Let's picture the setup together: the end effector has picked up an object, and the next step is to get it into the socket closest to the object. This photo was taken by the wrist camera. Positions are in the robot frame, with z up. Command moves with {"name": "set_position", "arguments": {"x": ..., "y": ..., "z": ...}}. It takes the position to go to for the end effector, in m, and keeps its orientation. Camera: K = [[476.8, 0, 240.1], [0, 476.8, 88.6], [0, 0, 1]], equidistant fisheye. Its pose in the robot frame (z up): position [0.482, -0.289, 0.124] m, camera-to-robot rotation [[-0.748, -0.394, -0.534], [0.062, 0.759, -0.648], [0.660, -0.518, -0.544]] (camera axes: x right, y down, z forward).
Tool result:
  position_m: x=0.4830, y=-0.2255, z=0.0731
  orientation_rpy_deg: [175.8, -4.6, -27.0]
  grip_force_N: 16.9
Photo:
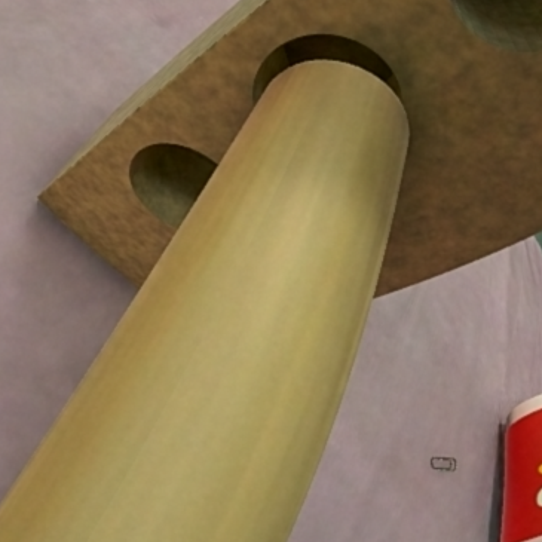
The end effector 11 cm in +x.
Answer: {"name": "set_position", "arguments": {"x": 0.5930, "y": -0.2255, "z": 0.0731}}
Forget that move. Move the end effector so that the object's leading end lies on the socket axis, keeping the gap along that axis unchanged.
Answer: {"name": "set_position", "arguments": {"x": 0.4849, "y": -0.2265, "z": 0.0723}}
